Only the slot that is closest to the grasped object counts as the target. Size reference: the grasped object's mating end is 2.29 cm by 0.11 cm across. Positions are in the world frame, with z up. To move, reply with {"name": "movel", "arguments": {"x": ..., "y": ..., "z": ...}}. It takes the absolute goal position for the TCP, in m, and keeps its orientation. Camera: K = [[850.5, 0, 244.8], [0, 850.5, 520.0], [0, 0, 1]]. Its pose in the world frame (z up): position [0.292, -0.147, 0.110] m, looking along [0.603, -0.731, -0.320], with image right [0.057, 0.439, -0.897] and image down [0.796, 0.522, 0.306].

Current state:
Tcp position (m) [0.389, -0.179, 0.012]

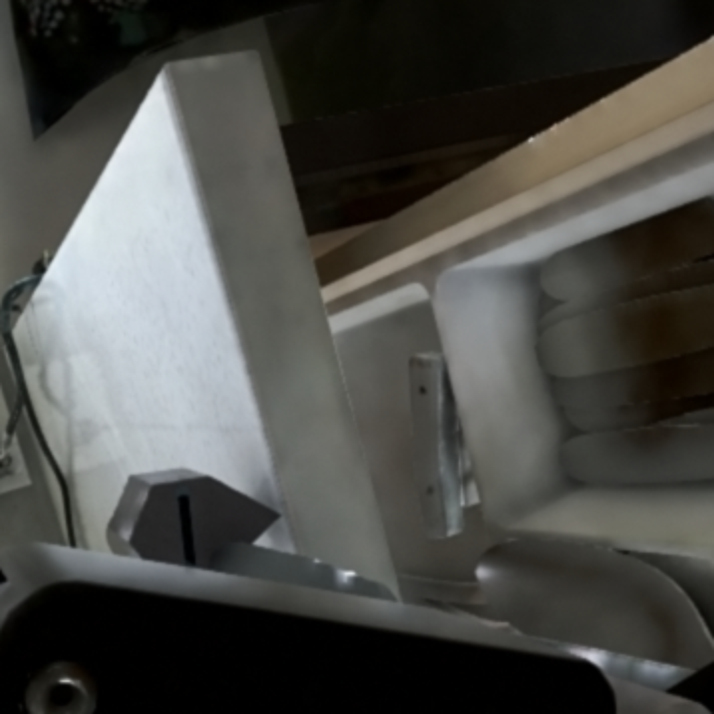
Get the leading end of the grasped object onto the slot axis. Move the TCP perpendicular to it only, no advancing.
{"name": "movel", "arguments": {"x": 0.379, "y": -0.183, "z": 0.011}}
